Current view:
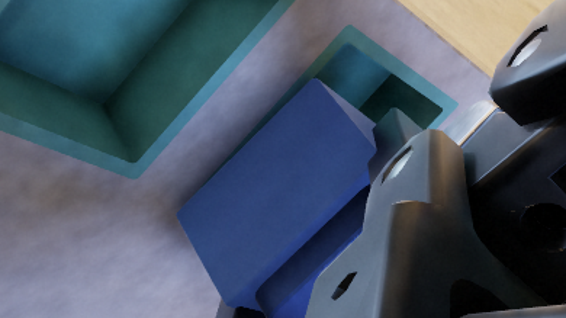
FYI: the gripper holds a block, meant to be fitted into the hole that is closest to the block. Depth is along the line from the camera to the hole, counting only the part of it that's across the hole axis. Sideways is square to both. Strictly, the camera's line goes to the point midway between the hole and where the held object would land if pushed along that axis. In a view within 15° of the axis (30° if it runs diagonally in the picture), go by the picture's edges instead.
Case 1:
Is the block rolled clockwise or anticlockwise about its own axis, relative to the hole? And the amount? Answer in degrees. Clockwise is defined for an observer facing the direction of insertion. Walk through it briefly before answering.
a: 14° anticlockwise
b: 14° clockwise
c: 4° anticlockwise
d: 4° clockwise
Across its leading end, its midline runs from (230,239) to (361,112)
Matched to the hole, that would run from (234,240) to (358,109)
So it's rolled about 4° clockwise
=> d
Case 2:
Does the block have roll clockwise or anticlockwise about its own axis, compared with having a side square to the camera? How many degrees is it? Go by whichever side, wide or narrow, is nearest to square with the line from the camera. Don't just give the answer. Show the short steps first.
Across its leading end, its midline runs from (230,239) to (361,112)
Square to the camera, that would run from (218,231) to (370,122)
So it's rolled about 14° anticlockwise
=> 14° anticlockwise
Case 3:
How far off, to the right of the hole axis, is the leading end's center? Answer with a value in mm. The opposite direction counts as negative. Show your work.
Leading end at (294,176), hole at (333,148)
Gap along the axis ≈ 0.3 mm
Pushed straight in, it lands at (293,175)
Its miss has a component of 47.4 px to the left
Scale that way ≈ 5.88 px/mm
Offset = 47.4 / 5.88 = 8.1 mm
=> -8.1
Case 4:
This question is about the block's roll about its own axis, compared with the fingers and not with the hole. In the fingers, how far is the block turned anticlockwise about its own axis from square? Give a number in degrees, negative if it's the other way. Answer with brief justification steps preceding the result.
Across its leading end, its midline runs from (230,239) to (361,112)
Square in the fingers, that would run from (234,240) to (358,109)
So it's rolled about 4° clockwise
=> -4
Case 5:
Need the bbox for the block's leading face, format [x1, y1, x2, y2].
[172, 74, 402, 261]
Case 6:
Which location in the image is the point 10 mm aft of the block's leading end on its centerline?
(324,218)
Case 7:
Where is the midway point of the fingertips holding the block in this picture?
(356,241)
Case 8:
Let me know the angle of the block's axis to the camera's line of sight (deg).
55
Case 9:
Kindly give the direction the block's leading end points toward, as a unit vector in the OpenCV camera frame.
[-0.46, -0.59, 0.66]
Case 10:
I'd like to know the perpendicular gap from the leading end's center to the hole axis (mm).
8.1
